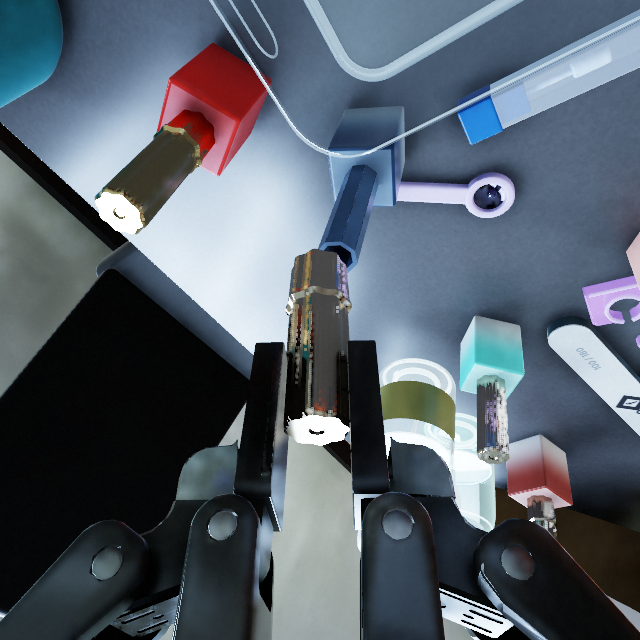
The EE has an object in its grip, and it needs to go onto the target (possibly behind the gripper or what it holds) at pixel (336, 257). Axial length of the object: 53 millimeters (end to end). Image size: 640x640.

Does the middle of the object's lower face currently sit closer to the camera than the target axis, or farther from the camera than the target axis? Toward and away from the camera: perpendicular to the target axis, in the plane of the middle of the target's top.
Closer
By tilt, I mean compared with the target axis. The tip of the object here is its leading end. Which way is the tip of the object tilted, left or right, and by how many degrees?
Left, 13 degrees
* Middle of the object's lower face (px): (318, 269)
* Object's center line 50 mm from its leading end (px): (317, 418)
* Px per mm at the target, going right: 3.1
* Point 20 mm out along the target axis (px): (323, 300)
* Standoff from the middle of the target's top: 9.7 mm
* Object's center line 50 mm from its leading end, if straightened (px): (270, 407)
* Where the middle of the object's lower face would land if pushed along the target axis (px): (325, 250)
